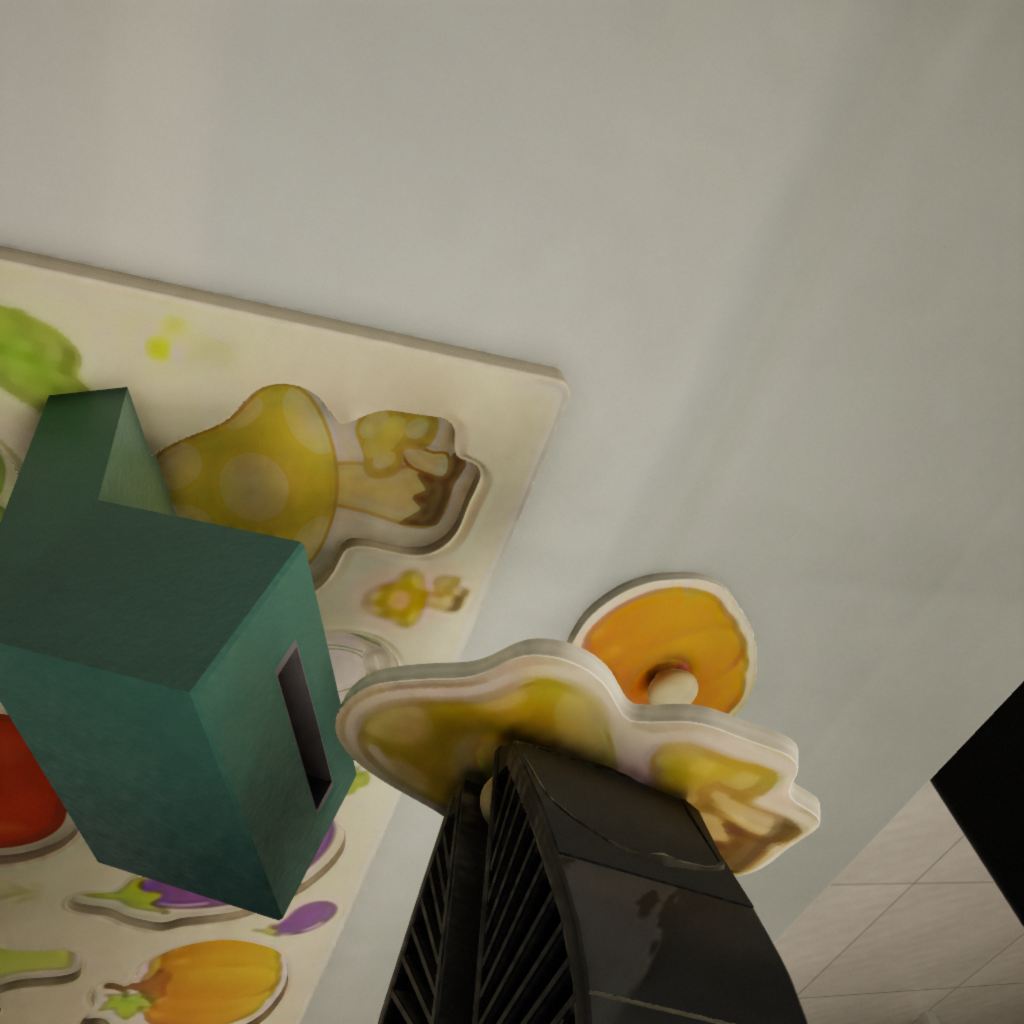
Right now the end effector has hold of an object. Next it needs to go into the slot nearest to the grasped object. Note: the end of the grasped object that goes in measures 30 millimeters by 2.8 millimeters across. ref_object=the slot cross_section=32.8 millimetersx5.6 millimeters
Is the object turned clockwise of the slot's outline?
No.
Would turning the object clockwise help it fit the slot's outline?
Yes.
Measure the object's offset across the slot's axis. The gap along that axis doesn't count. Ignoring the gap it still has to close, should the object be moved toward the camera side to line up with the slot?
No
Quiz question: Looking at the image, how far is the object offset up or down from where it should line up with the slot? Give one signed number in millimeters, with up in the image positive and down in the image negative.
+2.2 mm
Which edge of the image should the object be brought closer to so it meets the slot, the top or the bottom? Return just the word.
bottom
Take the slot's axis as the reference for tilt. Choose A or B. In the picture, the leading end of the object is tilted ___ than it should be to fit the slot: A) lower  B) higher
A
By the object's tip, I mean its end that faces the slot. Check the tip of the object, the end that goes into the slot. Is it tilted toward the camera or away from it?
Toward the camera
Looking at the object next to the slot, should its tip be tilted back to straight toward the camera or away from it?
Its tip should be tilted back away from the camera.
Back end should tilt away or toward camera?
toward
